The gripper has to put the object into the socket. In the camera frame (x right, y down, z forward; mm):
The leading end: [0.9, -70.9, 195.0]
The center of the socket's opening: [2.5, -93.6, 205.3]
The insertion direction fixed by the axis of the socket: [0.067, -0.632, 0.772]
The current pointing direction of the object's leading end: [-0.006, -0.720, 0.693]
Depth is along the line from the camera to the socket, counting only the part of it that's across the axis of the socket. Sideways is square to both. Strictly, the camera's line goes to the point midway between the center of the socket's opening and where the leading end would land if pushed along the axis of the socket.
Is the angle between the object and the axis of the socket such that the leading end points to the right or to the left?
Left
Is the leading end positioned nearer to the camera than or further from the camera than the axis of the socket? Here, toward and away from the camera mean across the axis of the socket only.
Further
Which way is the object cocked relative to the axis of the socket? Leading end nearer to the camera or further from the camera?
Nearer
